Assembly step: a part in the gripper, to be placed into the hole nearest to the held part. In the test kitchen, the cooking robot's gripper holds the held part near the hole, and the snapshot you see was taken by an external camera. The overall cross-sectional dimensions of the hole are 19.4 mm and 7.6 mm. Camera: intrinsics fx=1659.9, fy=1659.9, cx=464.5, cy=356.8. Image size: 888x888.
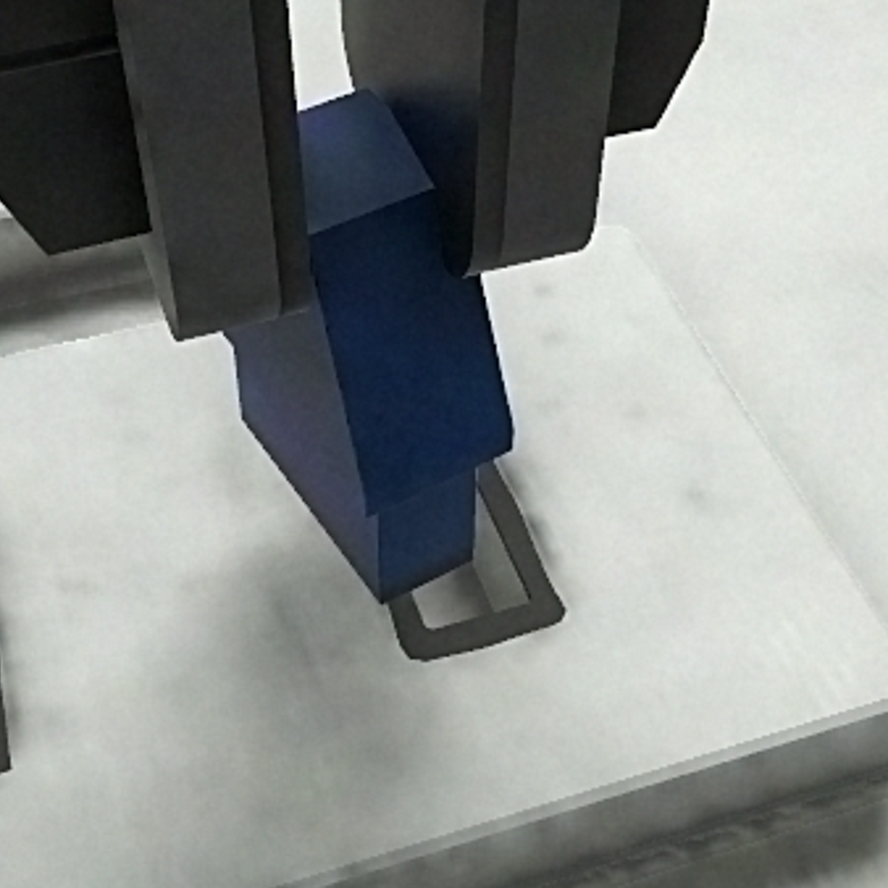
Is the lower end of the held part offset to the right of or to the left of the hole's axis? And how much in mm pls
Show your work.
Lower end at [353, 485], hole at [433, 508]
Gap along the axis ≈ 7.7 mm
Pushed straight in, it lands at [355, 561]
Its miss has a component of 78.2 px to the left
Scale that way ≈ 14.75 px/mm
Offset = 78.2 / 14.75 = 5.3 mm
Answer: left, 5.3 mm
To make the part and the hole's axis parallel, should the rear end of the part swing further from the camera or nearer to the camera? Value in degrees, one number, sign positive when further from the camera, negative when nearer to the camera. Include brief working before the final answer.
If it were straight, the part would be seen about 41° from end-on
It's seen about 42° from end-on
Its rear end leans 42 - 41 = 1° further from the camera, so its lower end points nearer to the camera
Answer: -1
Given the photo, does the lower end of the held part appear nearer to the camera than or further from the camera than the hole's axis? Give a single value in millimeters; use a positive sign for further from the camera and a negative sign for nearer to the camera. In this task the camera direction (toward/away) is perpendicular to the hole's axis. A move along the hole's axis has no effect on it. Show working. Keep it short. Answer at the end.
Lower end at [353, 485], hole at [433, 508]
Gap along the axis ≈ 7.7 mm
Pushed straight in, it lands at [355, 561]
Its miss has a component of 51.8 px nearer to the camera
Scale that way ≈ 11.52 px/mm
Offset = 51.8 / 11.52 = 4.5 mm
Answer: -4.5
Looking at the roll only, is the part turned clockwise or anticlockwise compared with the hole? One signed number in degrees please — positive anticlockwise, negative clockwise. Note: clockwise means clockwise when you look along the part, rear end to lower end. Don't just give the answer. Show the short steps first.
Across its lower end, its midline runs from [307, 506] to [398, 465]
Matched to the hole, that would run from [302, 498] to [403, 473]
So it's rolled about 13° anticlockwise
Answer: 13
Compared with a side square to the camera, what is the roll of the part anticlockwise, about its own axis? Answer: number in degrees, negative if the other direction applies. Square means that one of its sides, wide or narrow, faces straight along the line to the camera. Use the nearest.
28
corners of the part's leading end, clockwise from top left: [240, 418], [329, 380], [475, 559], [380, 605]
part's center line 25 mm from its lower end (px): [338, 171]
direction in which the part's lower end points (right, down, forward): [-0.02, 0.72, 0.69]
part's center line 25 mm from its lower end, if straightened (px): [343, 177]
